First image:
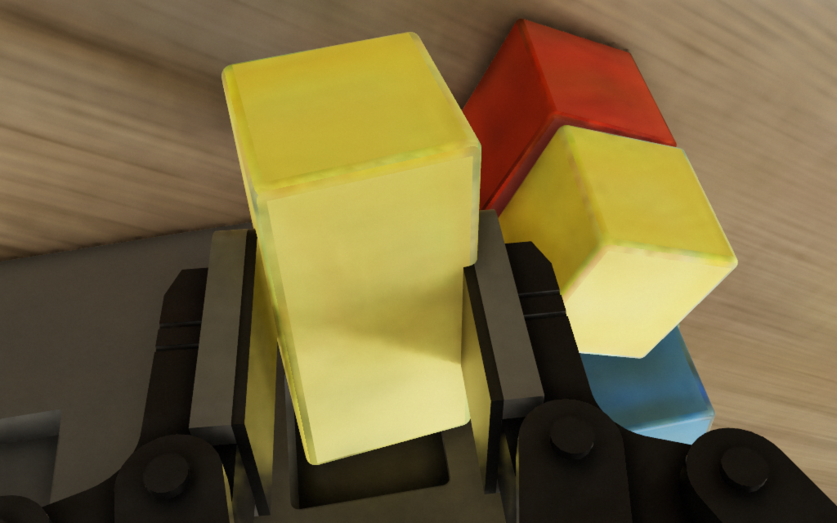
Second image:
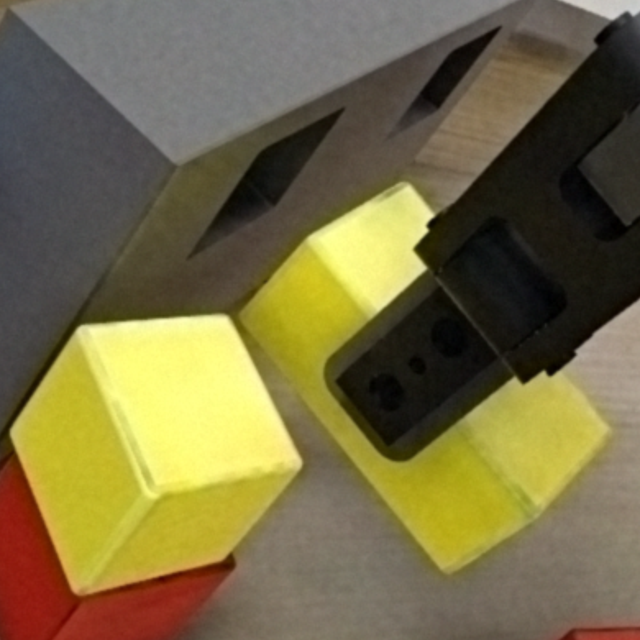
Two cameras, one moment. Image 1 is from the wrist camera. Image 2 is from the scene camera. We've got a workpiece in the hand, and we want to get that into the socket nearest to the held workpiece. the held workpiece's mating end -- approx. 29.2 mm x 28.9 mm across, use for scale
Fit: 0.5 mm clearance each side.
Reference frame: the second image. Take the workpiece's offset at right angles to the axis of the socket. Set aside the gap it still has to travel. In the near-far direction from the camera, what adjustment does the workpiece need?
Move it farther from the camera.
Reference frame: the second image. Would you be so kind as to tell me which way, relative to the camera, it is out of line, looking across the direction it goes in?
Toward the camera
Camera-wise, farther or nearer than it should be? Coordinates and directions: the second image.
Nearer
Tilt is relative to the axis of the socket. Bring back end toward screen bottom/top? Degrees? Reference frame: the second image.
Toward screen top, 7.4°
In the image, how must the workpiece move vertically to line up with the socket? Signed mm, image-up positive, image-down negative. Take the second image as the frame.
+2 mm
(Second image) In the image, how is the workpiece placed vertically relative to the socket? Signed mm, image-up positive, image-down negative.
-2 mm
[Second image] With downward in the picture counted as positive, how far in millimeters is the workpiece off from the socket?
+2 mm
